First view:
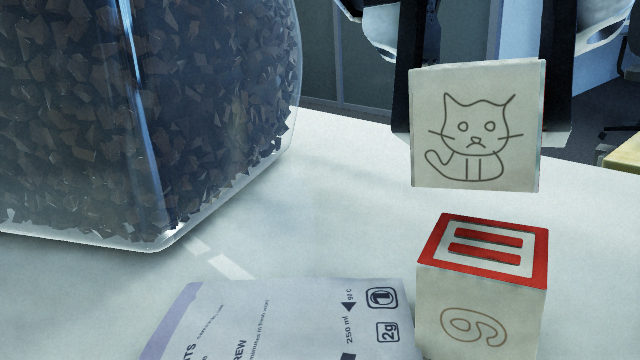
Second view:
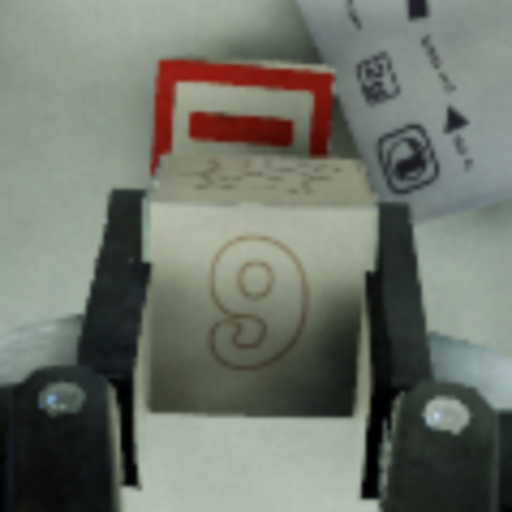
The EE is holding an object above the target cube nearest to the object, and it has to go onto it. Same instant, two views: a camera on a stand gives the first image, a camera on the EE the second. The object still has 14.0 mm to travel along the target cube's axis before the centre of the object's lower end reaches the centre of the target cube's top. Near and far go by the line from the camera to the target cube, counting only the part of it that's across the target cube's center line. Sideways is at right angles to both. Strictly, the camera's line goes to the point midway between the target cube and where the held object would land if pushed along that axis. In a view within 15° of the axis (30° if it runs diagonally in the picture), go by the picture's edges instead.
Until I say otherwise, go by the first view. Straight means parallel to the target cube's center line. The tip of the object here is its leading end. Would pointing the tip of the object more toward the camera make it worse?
Yes

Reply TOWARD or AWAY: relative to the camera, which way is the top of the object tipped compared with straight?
AWAY

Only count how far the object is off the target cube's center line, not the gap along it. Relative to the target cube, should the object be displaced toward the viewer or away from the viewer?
Toward the viewer

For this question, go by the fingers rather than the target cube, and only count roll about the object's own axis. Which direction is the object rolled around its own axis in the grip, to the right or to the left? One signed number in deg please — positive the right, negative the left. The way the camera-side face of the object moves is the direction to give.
1

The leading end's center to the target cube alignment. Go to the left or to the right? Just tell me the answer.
right

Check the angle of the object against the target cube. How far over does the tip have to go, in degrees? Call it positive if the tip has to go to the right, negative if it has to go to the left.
-4°
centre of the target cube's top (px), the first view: (485,243)
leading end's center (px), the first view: (477,174)
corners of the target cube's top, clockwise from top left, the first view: (441,211), (549,227), (548,289), (414,261)
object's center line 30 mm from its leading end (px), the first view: (478,62)
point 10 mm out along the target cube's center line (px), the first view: (489,209)
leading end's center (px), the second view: (258,250)
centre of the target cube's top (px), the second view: (239,155)
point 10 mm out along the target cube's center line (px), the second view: (233,162)
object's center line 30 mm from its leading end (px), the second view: (258,314)
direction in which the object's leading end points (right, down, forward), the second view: [-0.05, -0.13, 0.99]
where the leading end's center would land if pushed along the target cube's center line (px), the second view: (264,234)
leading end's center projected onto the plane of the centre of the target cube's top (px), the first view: (473,219)

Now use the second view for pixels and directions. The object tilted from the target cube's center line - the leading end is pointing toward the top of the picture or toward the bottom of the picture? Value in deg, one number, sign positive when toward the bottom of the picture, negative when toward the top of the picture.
-5
